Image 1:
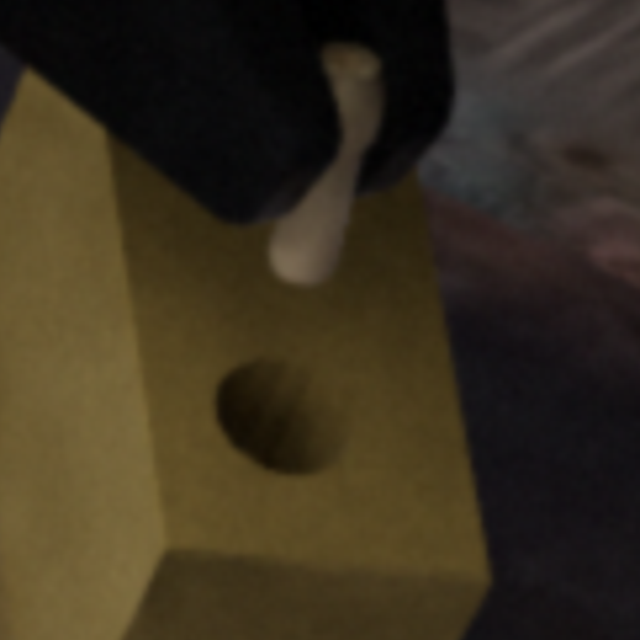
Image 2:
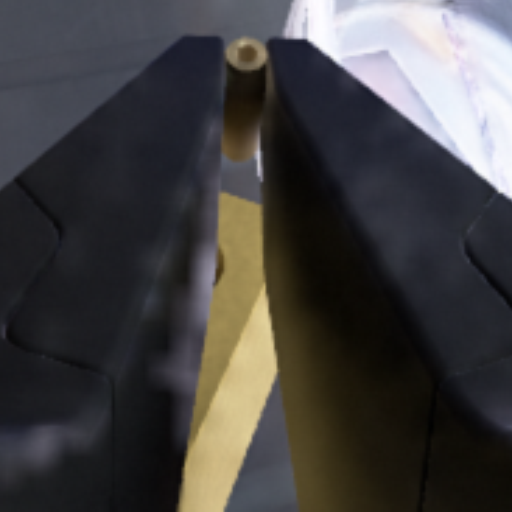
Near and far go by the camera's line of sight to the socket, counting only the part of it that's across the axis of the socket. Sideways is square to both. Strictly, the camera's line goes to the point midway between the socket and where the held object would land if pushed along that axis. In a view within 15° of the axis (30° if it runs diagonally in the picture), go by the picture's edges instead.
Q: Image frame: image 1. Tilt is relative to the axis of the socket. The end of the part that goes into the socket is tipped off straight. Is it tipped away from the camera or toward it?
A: toward
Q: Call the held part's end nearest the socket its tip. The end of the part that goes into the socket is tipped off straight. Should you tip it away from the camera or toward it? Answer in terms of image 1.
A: away
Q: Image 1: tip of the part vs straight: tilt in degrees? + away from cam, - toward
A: -9°
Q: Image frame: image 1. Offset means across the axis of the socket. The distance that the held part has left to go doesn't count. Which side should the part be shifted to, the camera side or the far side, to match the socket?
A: The far side, 4.1 mm.
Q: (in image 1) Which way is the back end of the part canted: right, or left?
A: It's canted left.
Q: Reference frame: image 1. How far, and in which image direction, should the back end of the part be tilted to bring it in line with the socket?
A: 10° to the right
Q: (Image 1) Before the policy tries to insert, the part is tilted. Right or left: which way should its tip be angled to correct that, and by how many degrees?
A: Left, 10 degrees
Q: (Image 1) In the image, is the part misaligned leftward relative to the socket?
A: Yes
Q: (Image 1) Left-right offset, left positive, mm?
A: 3.1 mm
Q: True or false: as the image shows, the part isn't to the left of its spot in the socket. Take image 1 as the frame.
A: False
